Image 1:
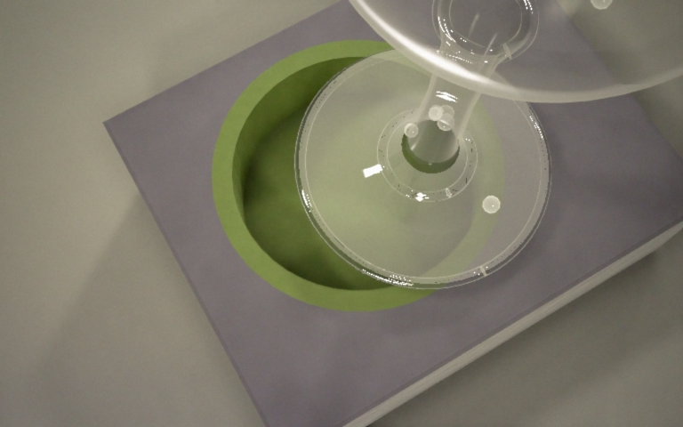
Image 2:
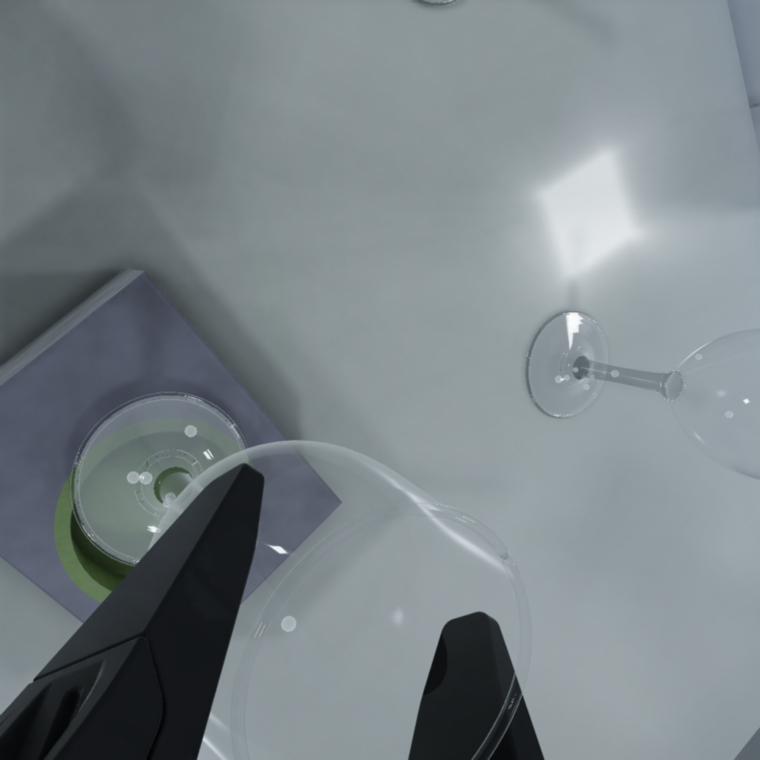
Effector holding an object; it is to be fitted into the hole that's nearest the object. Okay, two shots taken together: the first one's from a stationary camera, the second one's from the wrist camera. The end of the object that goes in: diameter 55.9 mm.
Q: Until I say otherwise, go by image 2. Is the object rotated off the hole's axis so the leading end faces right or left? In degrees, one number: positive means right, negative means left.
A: -3

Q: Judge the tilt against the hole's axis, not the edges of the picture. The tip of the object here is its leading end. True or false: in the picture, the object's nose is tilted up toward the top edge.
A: False

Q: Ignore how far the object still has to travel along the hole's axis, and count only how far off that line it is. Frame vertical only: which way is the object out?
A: Toward the top

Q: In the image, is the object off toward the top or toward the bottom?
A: Top

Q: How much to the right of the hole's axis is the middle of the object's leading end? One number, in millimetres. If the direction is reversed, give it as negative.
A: 0
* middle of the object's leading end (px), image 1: (423, 164)
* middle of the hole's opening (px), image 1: (357, 167)
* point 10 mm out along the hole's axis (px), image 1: (357, 149)
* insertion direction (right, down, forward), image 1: [0.02, 0.33, 0.94]
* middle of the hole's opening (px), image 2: (164, 516)
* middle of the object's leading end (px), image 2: (164, 478)
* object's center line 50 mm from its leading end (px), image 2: (214, 520)
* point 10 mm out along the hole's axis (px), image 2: (171, 526)
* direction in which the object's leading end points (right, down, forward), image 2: [-0.52, -0.09, 0.85]
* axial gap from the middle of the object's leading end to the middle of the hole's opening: 5 mm
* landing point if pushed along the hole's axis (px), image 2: (160, 474)
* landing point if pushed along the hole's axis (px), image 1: (421, 172)
